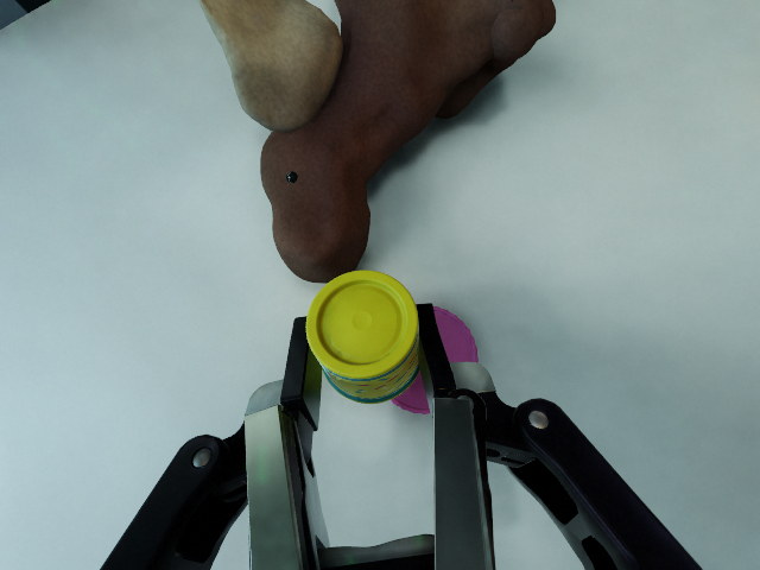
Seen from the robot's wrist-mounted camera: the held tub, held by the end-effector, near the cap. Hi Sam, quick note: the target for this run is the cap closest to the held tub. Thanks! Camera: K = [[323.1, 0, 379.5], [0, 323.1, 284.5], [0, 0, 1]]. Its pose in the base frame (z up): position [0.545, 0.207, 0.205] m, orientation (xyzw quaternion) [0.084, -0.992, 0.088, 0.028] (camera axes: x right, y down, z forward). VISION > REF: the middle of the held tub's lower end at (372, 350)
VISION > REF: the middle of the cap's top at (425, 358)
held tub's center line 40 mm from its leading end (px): (363, 325)
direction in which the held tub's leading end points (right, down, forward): [0.05, 0.40, 0.91]
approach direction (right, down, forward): [-0.07, 0.17, 0.98]
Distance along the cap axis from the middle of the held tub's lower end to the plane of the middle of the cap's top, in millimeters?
Can't tell exactly from nearly end-on: roughly 3 to 21 mm. A side view would help.
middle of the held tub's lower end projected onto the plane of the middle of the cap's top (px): (371, 349)
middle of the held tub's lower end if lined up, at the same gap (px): (429, 359)
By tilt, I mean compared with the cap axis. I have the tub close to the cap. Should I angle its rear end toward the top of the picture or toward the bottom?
Bottom
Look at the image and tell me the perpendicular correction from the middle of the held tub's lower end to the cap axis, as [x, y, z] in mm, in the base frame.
[-27.1, -0.4, 0.0]
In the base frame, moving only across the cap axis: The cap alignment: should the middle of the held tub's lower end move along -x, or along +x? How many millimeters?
-x, 27.1 mm
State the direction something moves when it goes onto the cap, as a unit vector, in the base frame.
[0.00, 0.00, -1.00]
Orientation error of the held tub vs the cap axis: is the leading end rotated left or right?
right
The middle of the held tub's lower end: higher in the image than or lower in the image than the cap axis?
higher
